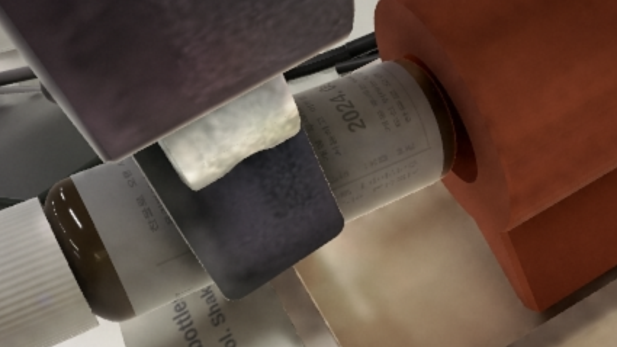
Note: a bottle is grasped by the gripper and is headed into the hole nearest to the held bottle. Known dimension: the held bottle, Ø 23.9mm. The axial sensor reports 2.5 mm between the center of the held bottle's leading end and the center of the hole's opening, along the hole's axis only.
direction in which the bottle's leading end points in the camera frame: [0.82, -0.39, 0.41]
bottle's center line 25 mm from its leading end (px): x=302, y=166
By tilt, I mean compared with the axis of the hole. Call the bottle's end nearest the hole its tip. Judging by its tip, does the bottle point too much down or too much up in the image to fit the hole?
down
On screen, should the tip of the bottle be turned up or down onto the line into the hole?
up
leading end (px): x=424, y=116
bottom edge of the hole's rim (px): x=471, y=183
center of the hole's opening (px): x=438, y=119
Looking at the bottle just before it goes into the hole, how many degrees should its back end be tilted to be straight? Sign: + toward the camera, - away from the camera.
-11°
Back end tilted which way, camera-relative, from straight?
Toward the camera.
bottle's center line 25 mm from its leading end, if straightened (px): x=304, y=180
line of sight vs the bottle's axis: 65°
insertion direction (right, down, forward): [0.85, -0.48, 0.22]
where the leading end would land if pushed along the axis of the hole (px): x=436, y=110
